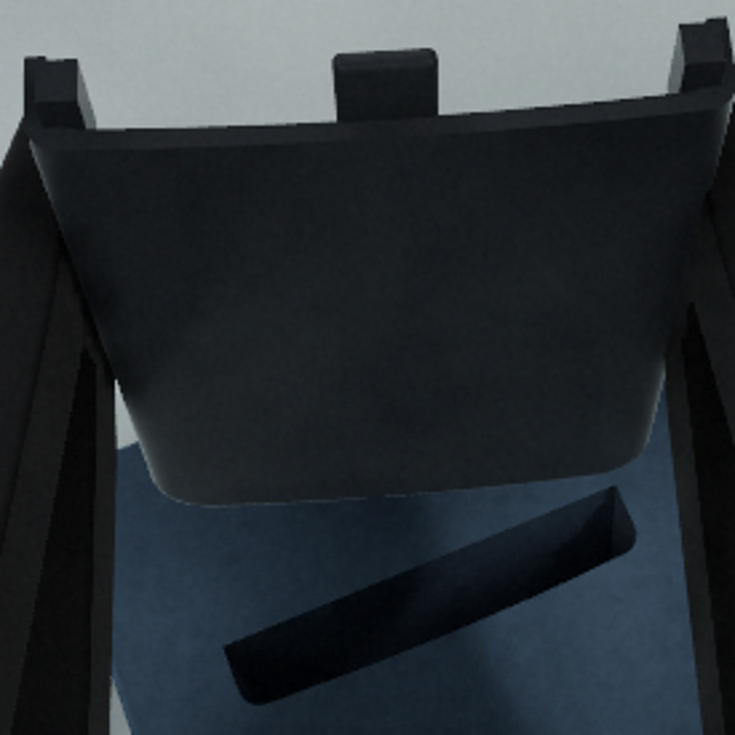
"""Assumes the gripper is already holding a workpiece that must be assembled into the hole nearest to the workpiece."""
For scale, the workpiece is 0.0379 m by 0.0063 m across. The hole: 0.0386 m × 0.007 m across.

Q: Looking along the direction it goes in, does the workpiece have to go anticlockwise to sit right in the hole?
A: Yes
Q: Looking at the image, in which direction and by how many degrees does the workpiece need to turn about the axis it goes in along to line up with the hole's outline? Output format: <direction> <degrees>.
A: counterclockwise 17.3
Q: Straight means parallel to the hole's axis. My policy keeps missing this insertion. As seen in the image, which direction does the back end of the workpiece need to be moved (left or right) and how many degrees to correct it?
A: Left, 3.3 degrees
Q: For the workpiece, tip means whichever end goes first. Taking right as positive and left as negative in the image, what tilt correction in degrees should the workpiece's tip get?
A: 3.3°
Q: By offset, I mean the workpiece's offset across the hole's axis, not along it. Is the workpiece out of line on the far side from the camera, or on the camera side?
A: On the far side from the camera, 2.9 mm.
